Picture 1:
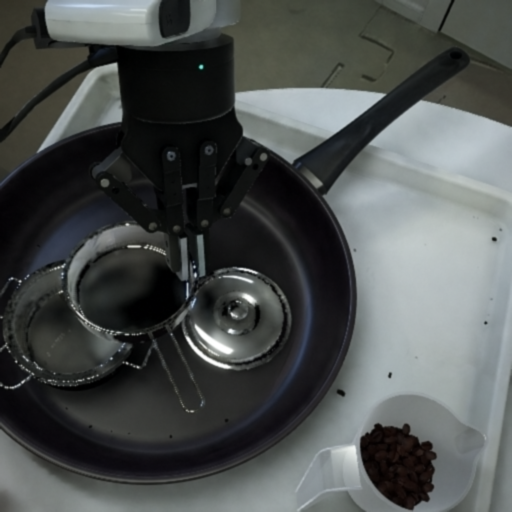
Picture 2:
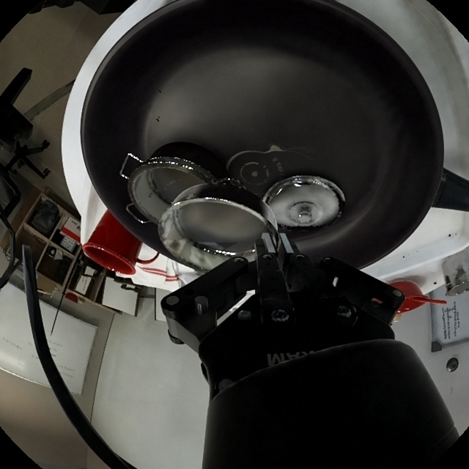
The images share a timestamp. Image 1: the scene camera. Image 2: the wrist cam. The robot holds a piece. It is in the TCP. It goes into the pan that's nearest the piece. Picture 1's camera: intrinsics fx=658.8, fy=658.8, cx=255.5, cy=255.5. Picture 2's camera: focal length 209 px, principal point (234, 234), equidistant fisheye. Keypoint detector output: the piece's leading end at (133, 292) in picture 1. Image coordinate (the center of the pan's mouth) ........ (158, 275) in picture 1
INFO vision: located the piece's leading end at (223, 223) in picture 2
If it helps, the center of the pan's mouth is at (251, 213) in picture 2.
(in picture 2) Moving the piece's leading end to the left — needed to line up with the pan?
No

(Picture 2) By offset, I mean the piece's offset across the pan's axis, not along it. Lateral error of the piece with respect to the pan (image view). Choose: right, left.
Left

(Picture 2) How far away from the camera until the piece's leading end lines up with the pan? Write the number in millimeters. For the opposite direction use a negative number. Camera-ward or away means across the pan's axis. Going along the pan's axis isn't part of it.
-12.9

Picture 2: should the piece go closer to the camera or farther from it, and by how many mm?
closer to the camera, 12.9 mm

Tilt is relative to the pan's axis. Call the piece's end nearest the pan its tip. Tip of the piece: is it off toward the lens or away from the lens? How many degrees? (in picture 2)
Away from the lens, 6°

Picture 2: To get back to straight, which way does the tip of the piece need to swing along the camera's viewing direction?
Toward the camera

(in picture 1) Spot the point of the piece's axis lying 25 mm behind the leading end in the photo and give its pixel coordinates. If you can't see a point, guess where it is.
(131, 274)

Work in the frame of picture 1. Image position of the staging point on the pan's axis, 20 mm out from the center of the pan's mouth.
(157, 263)

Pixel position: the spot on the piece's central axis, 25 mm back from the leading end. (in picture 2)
(217, 247)

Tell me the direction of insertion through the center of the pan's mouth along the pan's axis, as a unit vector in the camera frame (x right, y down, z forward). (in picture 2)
[0.16, -0.83, 0.54]

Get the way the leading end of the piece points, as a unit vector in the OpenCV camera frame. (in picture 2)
[0.14, -0.77, 0.63]

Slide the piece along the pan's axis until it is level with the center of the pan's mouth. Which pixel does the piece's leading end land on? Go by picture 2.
(224, 217)

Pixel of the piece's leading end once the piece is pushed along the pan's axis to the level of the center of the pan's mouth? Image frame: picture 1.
(134, 295)

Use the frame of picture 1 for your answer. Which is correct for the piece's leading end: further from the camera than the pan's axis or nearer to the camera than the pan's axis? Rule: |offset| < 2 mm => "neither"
Nearer
